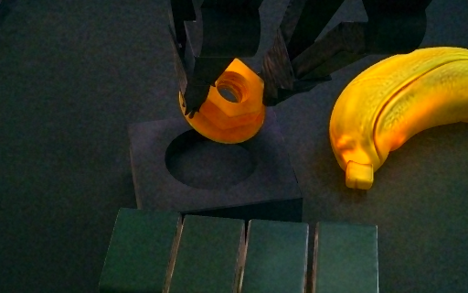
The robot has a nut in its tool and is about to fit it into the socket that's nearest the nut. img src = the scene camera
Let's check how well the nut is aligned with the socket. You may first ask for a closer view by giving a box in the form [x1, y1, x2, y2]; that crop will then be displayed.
[130, 10, 340, 220]
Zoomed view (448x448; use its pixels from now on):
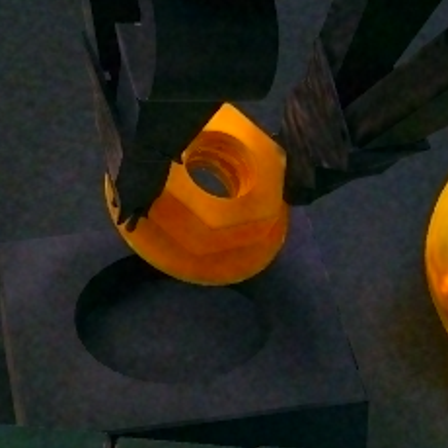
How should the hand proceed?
Tilt the nut's top 20 degrees left and 19 degrees away from the camera, pivoting on its bottom. Move the nut 4.4 mm left and 13.3 mm toward the camera. Then slide it straight in.
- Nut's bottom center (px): (196, 200)
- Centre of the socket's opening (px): (174, 313)
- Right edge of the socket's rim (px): (275, 311)
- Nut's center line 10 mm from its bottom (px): (215, 171)
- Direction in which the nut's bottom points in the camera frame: [-0.34, 0.46, 0.82]
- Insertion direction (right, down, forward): [0.01, 0.74, 0.67]
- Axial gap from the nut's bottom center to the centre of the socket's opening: 15.0 mm
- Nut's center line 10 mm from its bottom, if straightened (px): (196, 156)
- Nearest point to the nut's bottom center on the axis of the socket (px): (173, 249)
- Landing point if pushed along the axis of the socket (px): (198, 263)
